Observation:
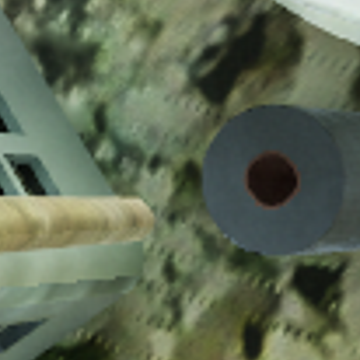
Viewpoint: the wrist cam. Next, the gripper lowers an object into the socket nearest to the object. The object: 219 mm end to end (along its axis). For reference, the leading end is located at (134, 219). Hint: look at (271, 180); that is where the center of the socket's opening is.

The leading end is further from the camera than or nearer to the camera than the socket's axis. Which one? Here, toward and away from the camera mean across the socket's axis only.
Further

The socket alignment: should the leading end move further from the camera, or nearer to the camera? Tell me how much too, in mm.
7 mm nearer

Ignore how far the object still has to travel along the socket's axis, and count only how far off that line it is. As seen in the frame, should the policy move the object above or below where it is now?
Above

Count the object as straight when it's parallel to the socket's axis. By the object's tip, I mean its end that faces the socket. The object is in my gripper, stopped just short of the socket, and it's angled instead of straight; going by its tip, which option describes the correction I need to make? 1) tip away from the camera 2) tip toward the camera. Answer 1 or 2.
2

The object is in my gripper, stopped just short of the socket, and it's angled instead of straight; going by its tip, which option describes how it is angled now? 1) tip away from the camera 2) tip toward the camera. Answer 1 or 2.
1
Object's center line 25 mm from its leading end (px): (91, 221)
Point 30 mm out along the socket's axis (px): (187, 179)
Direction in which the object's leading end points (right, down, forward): [0.34, 0.08, 0.94]
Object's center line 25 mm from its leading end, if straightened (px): (46, 222)
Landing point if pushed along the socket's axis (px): (223, 216)
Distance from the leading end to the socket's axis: 9 mm
